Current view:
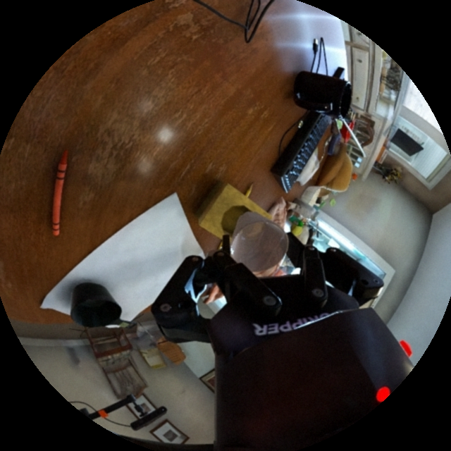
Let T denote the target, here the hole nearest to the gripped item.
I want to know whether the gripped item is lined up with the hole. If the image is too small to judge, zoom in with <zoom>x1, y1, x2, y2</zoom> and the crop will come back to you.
<zoom>210, 180, 310, 280</zoom>
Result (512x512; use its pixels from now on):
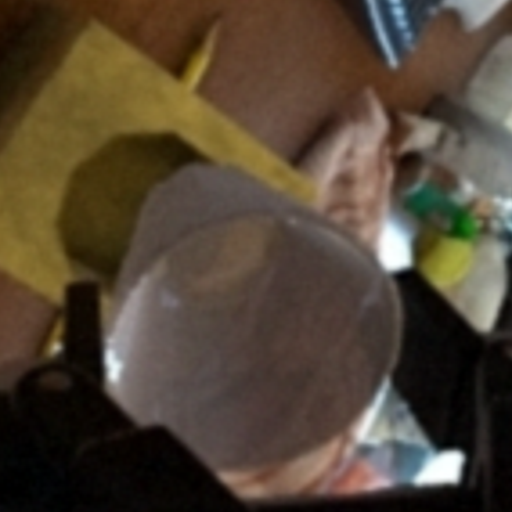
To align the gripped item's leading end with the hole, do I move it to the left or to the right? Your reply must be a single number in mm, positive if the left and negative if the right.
11.6
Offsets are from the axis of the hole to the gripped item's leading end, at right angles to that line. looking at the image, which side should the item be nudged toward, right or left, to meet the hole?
left
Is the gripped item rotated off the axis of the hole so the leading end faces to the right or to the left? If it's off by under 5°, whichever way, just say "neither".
right
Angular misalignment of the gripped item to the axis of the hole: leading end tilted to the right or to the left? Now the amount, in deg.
8° right
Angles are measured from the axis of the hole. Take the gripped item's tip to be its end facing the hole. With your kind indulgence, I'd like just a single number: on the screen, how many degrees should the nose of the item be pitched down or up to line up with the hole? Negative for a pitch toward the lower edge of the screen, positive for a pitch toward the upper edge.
-9°
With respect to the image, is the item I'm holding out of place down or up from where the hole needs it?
up
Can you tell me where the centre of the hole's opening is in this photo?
[145, 219]
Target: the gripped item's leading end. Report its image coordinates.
[207, 228]
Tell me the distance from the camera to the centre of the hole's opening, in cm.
21.8 cm
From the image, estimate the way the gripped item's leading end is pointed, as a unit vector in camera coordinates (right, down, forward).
[-0.03, -0.42, 0.91]
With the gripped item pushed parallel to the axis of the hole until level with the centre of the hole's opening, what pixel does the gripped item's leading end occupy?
[188, 212]
